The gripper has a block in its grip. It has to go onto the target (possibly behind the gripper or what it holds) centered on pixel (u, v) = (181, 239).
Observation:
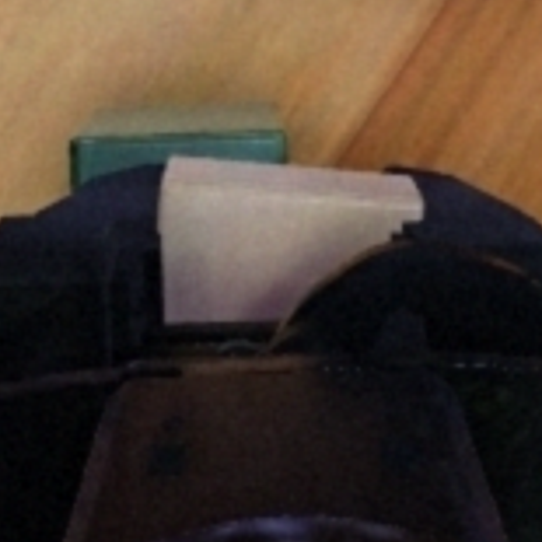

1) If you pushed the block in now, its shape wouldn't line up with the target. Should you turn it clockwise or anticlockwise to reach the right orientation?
Turn it anticlockwise.
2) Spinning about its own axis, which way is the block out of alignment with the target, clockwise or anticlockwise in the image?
It's out clockwise.
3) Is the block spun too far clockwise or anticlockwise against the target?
clockwise
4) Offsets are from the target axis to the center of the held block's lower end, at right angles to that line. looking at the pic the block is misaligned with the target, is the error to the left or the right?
to the right
